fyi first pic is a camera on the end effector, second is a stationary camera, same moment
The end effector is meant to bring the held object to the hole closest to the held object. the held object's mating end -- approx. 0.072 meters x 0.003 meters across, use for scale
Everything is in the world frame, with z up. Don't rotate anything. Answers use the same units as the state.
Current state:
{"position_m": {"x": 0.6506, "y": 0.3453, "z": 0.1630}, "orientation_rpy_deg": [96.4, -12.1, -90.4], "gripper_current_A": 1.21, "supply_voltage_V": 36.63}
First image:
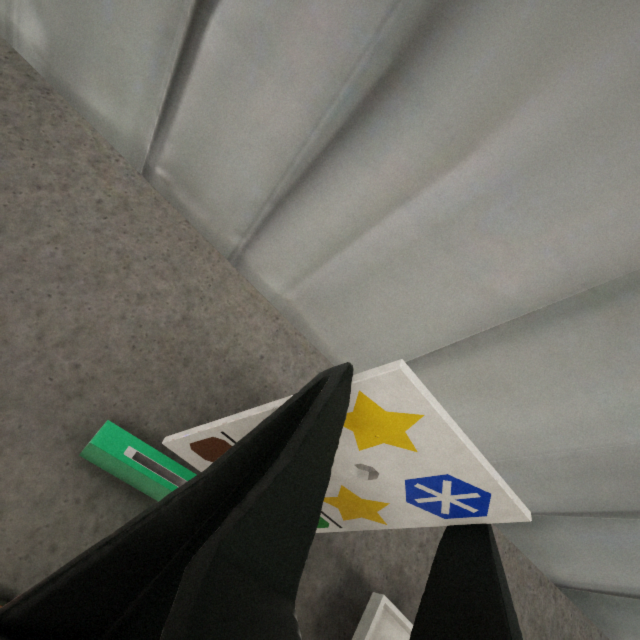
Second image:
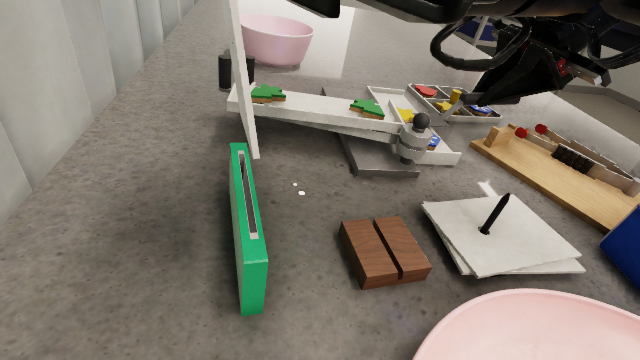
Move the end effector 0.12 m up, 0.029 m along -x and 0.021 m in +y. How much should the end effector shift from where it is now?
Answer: {"x": -0.0290, "y": 0.0210, "z": 0.1200}
